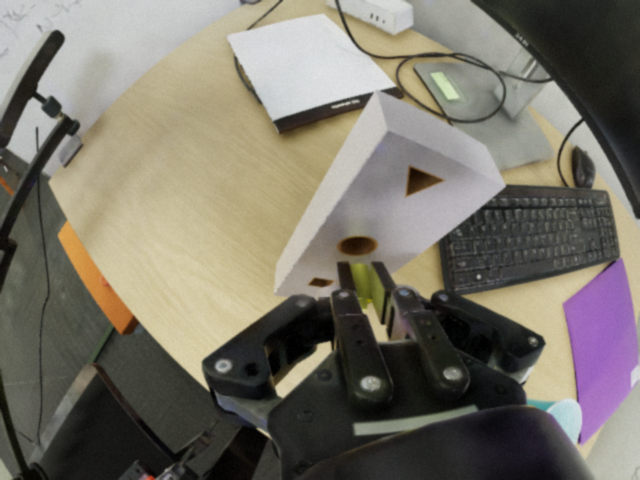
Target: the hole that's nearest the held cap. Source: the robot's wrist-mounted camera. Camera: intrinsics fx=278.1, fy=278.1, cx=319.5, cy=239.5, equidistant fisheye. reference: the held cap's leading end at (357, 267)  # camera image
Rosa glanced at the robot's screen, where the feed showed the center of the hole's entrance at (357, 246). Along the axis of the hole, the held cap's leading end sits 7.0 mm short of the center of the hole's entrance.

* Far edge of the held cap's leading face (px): (357, 271)
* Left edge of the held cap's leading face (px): (345, 268)
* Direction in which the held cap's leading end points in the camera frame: [-0.01, -0.89, 0.45]
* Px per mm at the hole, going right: 1.7
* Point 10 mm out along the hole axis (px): (358, 261)
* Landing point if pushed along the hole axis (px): (357, 258)
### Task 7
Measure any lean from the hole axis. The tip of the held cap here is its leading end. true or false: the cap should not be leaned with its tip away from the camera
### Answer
false
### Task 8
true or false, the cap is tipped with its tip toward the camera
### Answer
true
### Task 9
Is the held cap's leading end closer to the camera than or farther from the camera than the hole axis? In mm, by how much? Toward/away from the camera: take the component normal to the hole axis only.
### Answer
15.1 mm farther
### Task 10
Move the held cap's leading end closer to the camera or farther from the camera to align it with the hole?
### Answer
Closer
